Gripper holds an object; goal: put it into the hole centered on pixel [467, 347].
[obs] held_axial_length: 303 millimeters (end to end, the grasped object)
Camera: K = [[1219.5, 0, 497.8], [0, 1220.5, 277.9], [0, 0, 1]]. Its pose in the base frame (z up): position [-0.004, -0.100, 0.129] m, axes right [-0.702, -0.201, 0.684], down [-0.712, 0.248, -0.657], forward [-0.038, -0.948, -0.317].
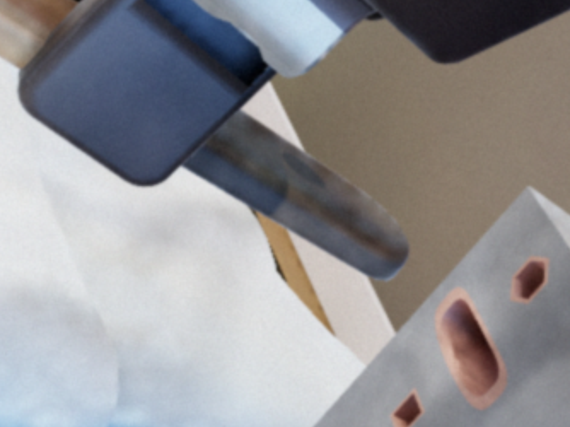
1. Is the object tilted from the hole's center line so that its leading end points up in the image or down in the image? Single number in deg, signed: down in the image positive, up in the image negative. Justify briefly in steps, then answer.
Leading end at (392, 251)
50 mm back along its center line: (116, 80)
If it were straight, that would be at (118, 79)
The difference has a component of 2.1 px down in the image
At about 7.37 px/mm, that's 2.1 / 7.37 = 0.3 mm
Its rear end leans asin(0.3 / 50) = 0° that way
Final answer: 0
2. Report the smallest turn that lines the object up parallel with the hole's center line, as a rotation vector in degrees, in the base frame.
[0, 0, 0]
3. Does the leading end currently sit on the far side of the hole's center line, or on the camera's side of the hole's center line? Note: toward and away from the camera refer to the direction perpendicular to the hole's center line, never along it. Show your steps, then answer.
Leading end at (392, 251), hole at (467, 347)
Gap along the axis ≈ 20.2 mm
Pushed straight in, it lands at (482, 307)
Its miss has a component of 7.9 px away from the camera
Scale that way ≈ 3.35 px/mm
Offset = 7.9 / 3.35 = 2.4 mm
Final answer: Far side
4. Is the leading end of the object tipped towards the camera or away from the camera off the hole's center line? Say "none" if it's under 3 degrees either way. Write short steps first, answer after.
If it were straight, the object would be seen about 61° from end-on
It's seen about 62° from end-on
Its rear end leans 62 - 61 = 1° away from the camera, so its leading end points towards the camera
Final answer: none
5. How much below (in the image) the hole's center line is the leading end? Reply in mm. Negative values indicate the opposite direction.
-7.0
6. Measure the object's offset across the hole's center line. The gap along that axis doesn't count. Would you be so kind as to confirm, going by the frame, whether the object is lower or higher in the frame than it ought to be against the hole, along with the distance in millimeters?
Higher, 7.0 mm
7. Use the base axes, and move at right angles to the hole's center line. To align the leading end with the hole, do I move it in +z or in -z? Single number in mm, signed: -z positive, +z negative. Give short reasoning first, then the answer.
Move down in the image ≈ 7.0 mm, along [-0.24, 0.36, -0.90]
Move away from the camera ≈ -2.4 mm, along [0.50, -0.75, -0.43]
z: 7.0 × -0.9 + -2.4 × -0.43 = -5.3 mm
Final answer: 5.3
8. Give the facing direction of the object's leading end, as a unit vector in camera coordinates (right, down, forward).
[0.70, 0.45, 0.55]
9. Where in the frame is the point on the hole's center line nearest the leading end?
(375, 293)
